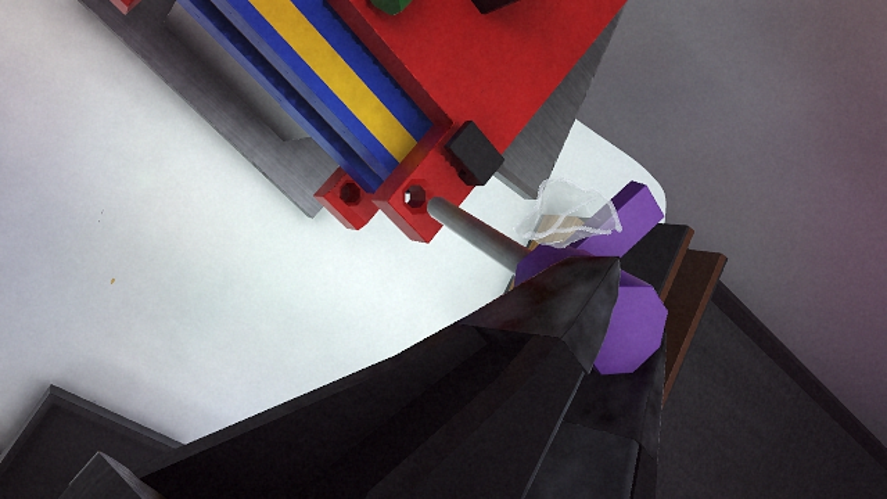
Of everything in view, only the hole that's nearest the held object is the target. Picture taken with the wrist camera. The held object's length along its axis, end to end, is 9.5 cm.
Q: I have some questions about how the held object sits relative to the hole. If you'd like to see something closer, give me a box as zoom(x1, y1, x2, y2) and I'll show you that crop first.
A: zoom(320, 80, 510, 270)
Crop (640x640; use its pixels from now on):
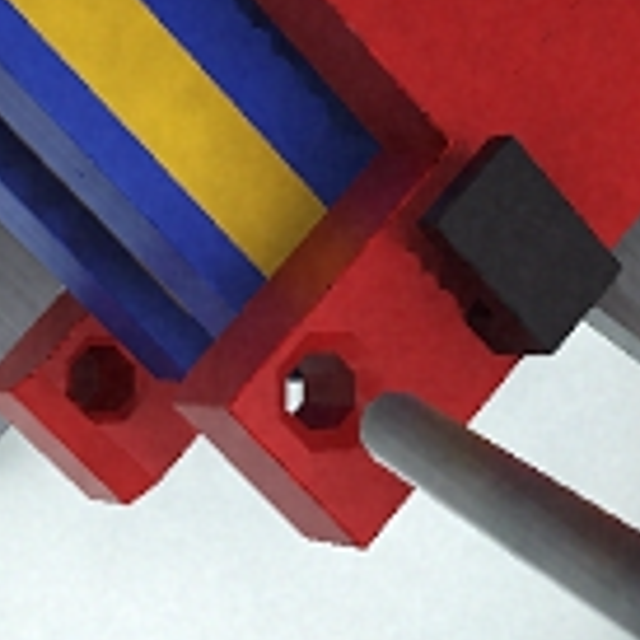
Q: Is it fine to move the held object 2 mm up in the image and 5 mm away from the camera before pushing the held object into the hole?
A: No. Swing the held object's rear end 11 degrees up in the image and 7 degrees away from the camera, pivoting on its leading end. Then make that move, and guide it straight in.
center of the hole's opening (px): (331, 391)
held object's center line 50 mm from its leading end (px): (628, 580)
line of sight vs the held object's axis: 24 degrees
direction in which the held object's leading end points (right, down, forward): [-0.36, -0.29, 0.89]
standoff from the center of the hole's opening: 18 mm
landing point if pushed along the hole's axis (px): (282, 406)
